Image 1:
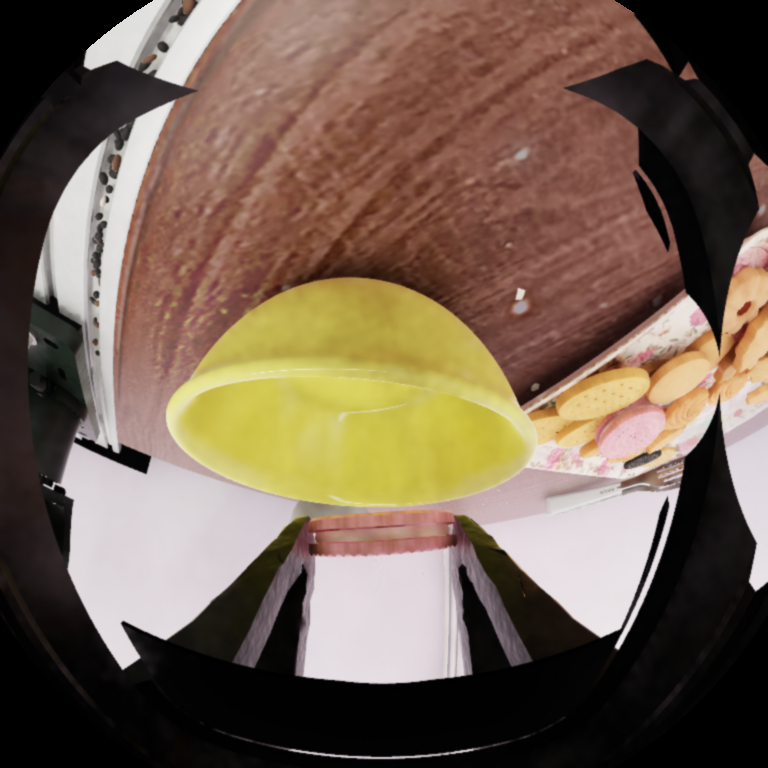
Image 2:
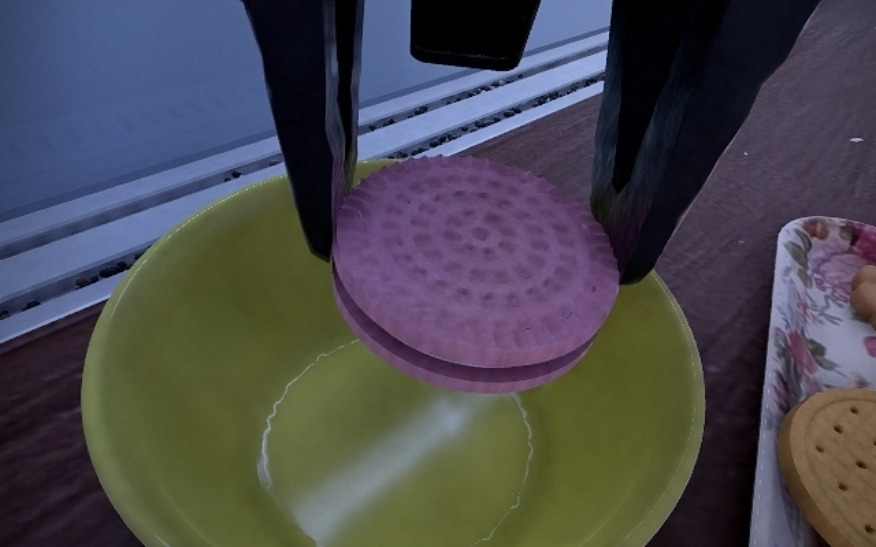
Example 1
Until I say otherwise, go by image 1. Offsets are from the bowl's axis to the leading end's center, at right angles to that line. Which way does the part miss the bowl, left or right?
right
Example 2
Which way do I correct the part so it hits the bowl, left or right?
left
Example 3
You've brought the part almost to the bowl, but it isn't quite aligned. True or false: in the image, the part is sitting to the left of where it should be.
False
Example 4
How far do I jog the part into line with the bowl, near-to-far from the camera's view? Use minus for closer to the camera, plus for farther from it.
-5.9 mm
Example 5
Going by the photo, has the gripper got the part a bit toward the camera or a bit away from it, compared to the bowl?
A bit away from the camera, 5.9 mm.
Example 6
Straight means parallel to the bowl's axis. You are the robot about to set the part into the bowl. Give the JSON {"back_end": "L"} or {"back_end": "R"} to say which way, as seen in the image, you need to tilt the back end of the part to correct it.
{"back_end": "L"}
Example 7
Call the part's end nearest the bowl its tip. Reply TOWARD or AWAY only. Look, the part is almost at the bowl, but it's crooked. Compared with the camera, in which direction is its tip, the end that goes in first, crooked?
TOWARD
